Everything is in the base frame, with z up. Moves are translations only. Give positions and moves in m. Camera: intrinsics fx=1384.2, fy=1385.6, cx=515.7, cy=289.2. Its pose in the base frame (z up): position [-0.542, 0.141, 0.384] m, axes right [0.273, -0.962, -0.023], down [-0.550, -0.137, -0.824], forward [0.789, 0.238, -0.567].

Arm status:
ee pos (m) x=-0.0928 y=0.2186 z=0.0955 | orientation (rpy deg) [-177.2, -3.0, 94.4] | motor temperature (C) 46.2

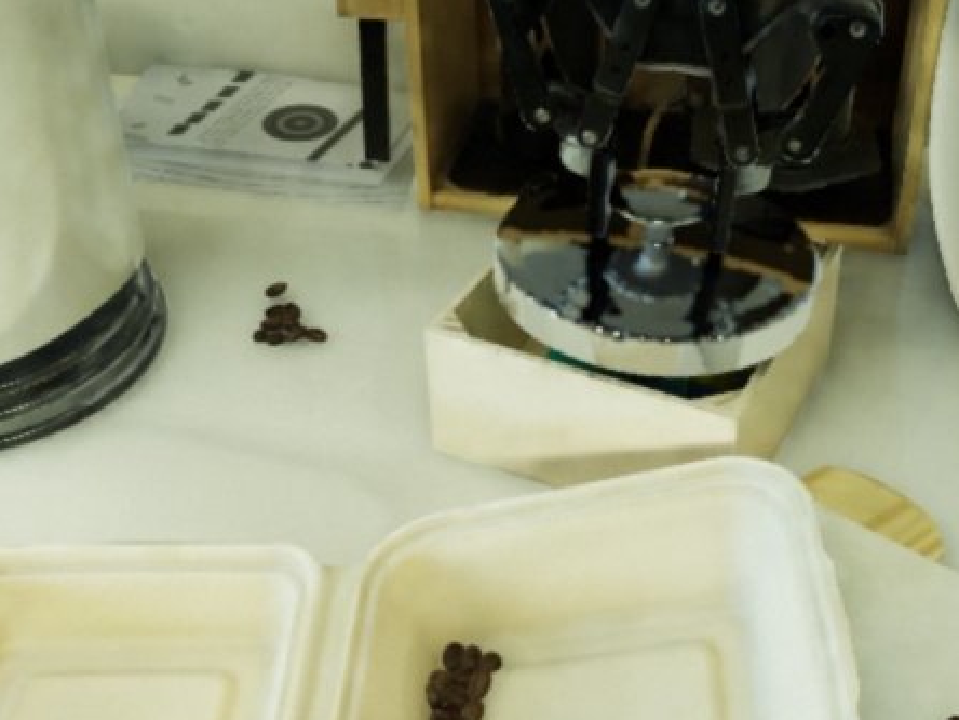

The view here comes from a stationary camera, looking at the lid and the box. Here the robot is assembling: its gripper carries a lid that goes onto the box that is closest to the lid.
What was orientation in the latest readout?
[-177.2, -3.0, 94.4]

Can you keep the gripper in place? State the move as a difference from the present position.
x=0.0000 y=0.0000 z=0.0000
